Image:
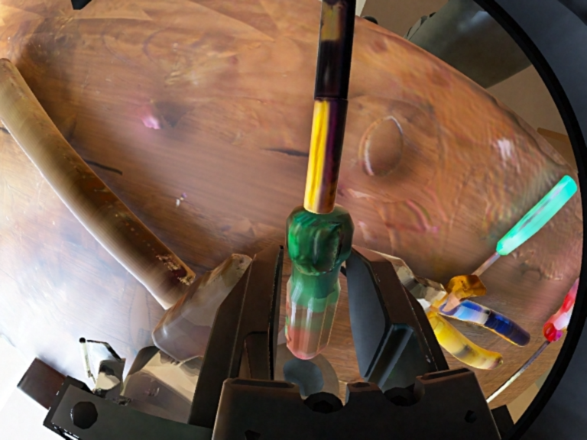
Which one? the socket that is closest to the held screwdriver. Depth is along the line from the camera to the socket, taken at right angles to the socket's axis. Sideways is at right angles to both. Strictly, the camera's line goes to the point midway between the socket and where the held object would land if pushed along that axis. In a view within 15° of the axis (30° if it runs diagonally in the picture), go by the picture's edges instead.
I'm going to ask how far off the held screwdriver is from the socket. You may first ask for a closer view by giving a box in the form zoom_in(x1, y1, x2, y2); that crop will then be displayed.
zoom_in(200, 170, 470, 440)
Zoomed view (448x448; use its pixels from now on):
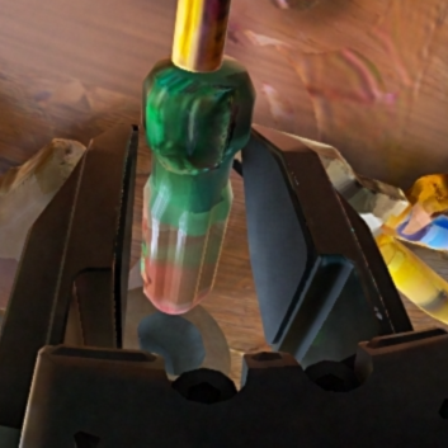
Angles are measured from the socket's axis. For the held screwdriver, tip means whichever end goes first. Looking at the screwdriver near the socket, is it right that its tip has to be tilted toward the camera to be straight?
Yes
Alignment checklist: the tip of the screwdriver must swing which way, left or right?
left
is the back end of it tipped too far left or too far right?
left
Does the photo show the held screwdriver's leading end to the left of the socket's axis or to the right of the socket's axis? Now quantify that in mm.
11 mm left
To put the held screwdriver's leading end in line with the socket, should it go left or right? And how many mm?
11 mm right
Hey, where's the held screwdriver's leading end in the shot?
(174, 295)
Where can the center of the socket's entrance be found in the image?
(172, 342)
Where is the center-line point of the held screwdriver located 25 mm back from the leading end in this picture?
(181, 247)
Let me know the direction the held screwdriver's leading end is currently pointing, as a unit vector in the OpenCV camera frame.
[-0.05, 0.88, 0.48]
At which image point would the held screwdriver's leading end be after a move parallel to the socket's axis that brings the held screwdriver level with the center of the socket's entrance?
(145, 325)
